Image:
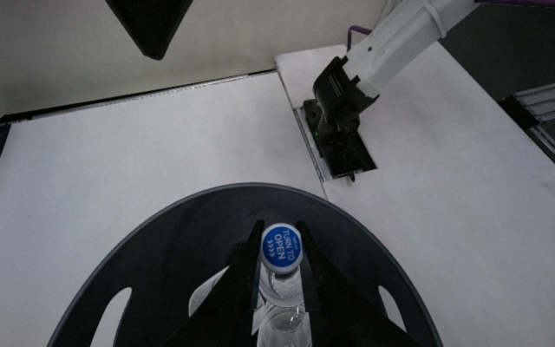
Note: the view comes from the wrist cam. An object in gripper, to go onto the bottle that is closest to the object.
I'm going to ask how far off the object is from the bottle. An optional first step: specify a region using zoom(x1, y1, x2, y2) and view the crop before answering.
zoom(200, 197, 350, 347)
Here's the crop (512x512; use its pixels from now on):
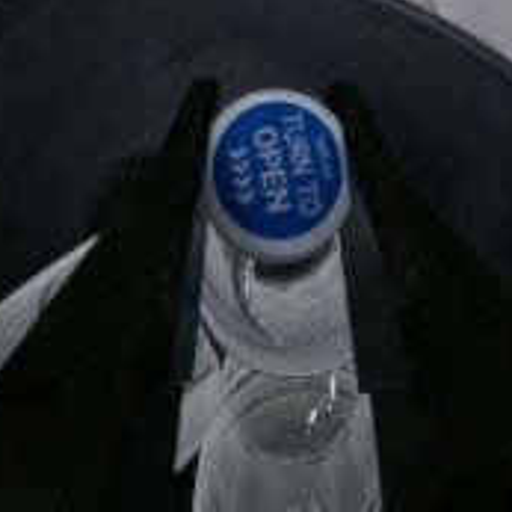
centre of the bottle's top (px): (303, 279)
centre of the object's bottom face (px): (275, 180)
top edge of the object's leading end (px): (274, 105)
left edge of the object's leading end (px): (201, 180)
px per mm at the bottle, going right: 4.8
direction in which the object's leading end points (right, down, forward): [-0.02, 0.52, 0.85]
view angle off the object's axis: 8°

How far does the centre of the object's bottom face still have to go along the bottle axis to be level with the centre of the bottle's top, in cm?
Hard to tell when looking along the axis: roughly 0.2 to 1.8 cm. A side view would settle it.
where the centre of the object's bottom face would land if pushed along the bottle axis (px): (274, 179)

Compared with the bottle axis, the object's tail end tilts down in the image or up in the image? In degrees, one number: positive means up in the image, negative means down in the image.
+9

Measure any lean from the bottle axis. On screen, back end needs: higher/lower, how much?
Lower, 9°

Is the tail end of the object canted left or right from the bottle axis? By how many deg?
right, 1°

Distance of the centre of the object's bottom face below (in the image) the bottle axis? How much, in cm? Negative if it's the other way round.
-1.9
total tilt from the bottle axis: 9°
